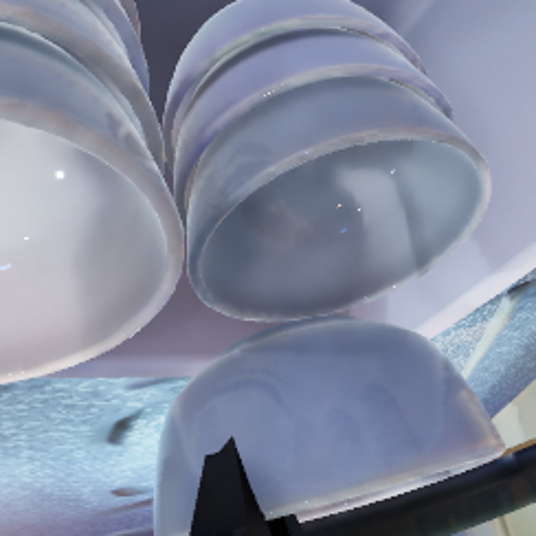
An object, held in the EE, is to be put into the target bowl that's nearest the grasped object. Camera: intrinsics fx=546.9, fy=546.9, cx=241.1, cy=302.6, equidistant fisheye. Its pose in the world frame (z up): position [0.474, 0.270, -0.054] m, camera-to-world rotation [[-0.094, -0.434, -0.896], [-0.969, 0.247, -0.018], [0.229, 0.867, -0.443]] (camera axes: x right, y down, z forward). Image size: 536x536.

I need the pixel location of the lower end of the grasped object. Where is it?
(291, 352)
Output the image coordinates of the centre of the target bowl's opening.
(348, 245)
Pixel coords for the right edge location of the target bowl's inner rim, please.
(483, 200)
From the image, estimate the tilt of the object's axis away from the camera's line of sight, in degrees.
71
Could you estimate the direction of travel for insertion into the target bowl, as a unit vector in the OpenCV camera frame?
[-0.23, -0.87, 0.44]
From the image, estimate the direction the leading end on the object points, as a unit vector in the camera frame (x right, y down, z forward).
[-0.22, -0.88, 0.42]
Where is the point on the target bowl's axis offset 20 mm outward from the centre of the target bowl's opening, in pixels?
(366, 294)
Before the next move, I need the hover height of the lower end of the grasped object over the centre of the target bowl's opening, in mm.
29
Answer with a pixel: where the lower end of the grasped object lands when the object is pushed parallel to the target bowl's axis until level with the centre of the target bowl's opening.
(270, 280)
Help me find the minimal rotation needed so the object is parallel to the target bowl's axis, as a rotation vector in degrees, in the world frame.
[1, 1, 0]
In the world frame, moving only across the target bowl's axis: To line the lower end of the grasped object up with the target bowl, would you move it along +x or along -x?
+x
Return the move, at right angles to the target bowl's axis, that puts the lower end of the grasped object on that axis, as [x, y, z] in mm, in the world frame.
[11.2, -28.9, 0.0]
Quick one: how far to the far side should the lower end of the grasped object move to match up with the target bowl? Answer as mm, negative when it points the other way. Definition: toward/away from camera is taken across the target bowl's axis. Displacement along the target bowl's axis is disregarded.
-6
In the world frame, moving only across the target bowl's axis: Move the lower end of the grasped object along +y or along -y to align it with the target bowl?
-y
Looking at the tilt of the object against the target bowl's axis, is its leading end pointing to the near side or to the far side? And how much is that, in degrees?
1° to the near side
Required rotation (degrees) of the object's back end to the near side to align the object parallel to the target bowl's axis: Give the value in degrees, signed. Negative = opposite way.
1
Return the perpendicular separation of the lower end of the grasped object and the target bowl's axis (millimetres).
31
